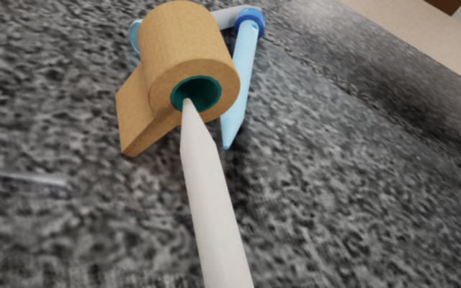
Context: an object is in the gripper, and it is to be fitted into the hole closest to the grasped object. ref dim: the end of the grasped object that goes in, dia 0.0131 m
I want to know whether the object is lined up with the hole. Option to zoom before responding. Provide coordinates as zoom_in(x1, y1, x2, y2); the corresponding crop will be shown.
zoom_in(90, 60, 260, 230)
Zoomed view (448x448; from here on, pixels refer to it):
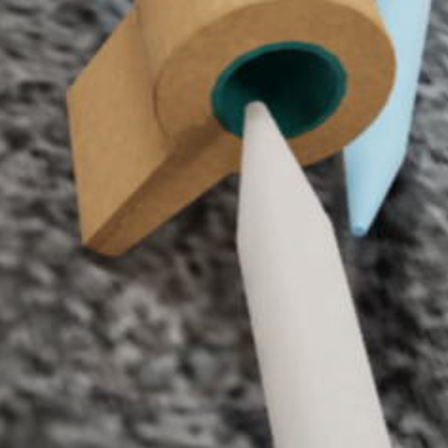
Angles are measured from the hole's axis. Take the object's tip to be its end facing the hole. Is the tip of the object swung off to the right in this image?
Yes.
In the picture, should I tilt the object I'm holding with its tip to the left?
Yes
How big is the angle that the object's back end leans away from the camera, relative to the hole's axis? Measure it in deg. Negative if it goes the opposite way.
6.1
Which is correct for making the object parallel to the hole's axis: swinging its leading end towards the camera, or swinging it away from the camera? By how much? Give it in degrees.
away, 6.1°
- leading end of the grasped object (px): (255, 107)
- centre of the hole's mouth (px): (279, 94)
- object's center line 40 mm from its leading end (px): (312, 357)
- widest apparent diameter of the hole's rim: 119 px
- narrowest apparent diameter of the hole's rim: 83 px
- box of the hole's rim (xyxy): [219, 48, 337, 136]
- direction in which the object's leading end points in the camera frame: [-0.24, -0.85, 0.47]
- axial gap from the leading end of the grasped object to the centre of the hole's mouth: 2 mm
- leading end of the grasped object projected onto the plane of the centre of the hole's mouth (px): (252, 99)
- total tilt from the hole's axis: 6.6°
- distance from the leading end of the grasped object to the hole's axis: 4 mm
